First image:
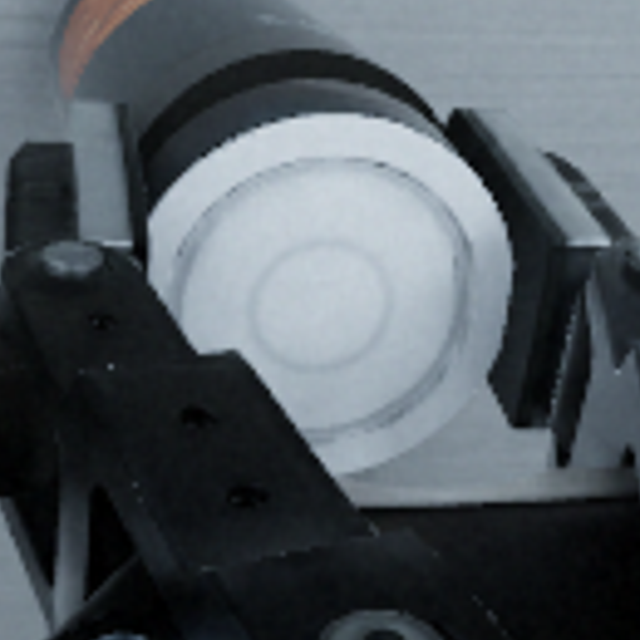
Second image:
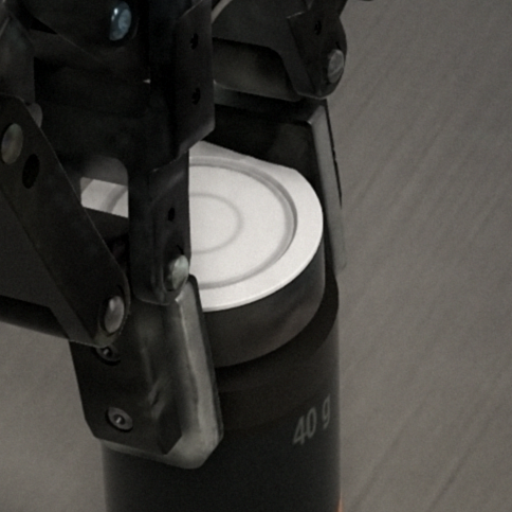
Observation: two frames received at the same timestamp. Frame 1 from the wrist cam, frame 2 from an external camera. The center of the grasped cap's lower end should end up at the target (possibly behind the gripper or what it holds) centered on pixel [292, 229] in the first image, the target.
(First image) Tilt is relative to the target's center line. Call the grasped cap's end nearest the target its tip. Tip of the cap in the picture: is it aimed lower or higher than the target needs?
higher
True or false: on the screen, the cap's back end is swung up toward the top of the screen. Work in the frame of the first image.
False
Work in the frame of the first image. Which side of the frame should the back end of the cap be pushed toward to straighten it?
Right
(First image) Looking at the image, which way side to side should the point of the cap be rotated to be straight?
Left
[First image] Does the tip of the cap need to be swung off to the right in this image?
No.
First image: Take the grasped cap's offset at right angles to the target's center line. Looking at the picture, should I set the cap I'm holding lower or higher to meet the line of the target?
higher
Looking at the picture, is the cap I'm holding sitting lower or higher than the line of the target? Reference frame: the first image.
lower
